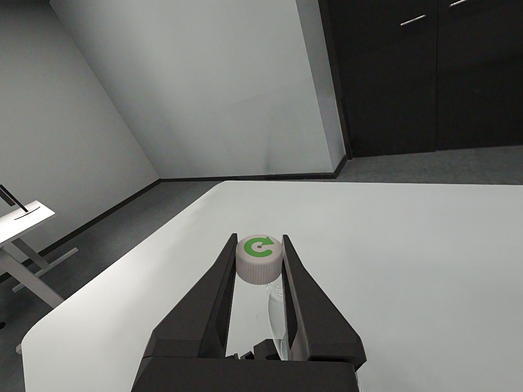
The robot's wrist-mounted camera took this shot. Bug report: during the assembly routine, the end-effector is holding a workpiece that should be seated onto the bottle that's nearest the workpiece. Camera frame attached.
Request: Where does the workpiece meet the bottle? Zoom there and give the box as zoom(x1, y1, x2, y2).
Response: zoom(220, 240, 330, 350)
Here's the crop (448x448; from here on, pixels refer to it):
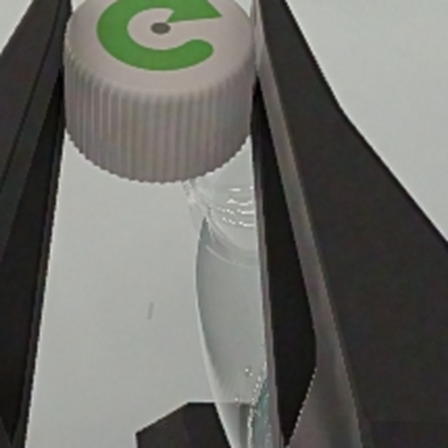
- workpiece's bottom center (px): (158, 110)
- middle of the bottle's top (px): (245, 124)
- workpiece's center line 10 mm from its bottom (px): (159, 62)
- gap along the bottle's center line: 13.3 mm
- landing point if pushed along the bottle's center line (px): (184, 161)
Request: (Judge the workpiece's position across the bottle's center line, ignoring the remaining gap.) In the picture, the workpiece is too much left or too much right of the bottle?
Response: Too much left
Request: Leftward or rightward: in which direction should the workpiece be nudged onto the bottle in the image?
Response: Rightward
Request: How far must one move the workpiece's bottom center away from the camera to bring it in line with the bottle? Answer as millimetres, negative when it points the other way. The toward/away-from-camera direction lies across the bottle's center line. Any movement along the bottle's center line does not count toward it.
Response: 1.2
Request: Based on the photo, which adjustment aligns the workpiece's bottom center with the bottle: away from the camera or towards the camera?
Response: away
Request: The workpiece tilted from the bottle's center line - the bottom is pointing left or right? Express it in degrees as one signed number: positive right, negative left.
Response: -22
